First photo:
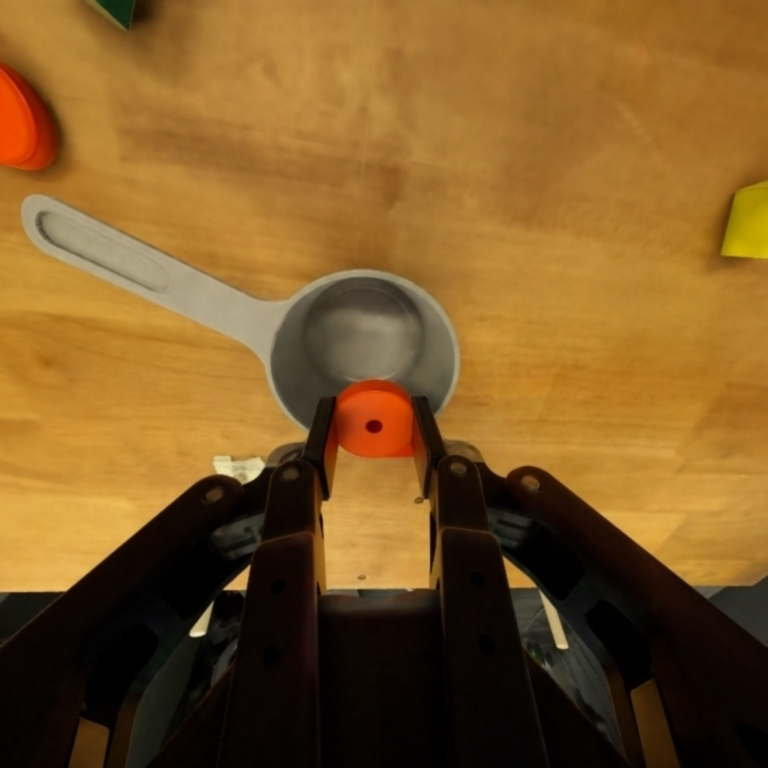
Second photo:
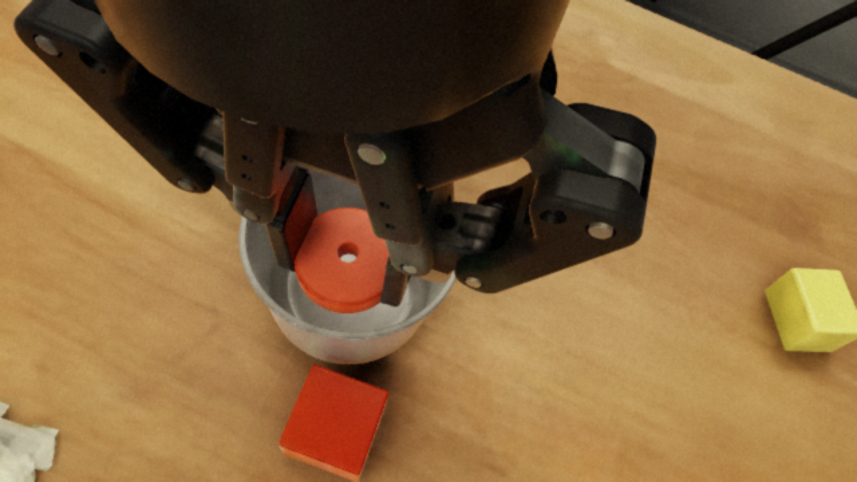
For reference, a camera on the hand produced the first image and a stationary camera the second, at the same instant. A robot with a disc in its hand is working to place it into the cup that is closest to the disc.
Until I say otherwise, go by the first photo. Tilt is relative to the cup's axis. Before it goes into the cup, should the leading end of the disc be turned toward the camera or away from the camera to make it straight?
away
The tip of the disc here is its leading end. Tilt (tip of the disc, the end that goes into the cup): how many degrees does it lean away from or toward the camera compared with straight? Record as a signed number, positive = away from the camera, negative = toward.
-4°
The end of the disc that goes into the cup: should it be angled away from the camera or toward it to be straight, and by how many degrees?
Away from the camera, 4°
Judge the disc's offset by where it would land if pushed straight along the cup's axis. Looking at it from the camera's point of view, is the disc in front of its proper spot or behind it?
behind
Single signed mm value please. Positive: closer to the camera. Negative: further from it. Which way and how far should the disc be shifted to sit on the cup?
17.1
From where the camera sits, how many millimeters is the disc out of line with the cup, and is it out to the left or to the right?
3.4 mm, to the right
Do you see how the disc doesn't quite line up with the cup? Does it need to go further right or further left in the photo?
It needs to go further left.
